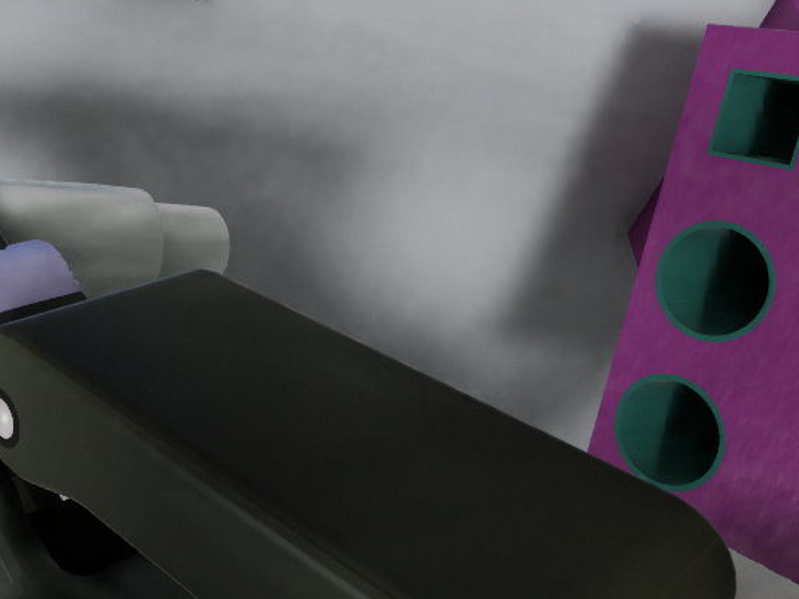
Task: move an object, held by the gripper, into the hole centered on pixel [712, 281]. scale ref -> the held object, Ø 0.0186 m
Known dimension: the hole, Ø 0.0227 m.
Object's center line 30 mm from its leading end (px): [42, 243]
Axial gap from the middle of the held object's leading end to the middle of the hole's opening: 117 mm
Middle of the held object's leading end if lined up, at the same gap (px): [259, 274]
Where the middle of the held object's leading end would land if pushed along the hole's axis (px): [652, 261]
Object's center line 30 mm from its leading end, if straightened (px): [43, 242]
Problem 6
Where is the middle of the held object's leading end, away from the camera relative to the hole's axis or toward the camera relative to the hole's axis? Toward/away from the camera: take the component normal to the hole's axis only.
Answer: Away
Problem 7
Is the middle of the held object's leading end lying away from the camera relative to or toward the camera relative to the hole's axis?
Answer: Away
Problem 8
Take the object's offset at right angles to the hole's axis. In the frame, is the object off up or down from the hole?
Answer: up
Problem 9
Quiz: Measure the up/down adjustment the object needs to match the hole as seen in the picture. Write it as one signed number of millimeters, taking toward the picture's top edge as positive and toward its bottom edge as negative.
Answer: -4 mm
